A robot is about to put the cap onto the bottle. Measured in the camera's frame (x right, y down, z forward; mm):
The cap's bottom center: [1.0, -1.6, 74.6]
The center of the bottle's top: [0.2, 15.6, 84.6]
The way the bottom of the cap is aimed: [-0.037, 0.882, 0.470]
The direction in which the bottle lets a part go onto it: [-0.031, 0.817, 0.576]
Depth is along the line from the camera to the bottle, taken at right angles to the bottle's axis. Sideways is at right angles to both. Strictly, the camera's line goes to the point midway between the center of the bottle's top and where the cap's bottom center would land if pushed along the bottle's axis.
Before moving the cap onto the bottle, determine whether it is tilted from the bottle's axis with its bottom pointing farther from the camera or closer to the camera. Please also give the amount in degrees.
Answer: closer, 7°
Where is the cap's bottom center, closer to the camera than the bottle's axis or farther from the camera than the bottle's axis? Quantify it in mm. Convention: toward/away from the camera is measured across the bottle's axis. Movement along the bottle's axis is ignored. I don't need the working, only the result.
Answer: farther, 1.7 mm
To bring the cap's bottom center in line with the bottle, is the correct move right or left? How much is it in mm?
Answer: left, 0.1 mm
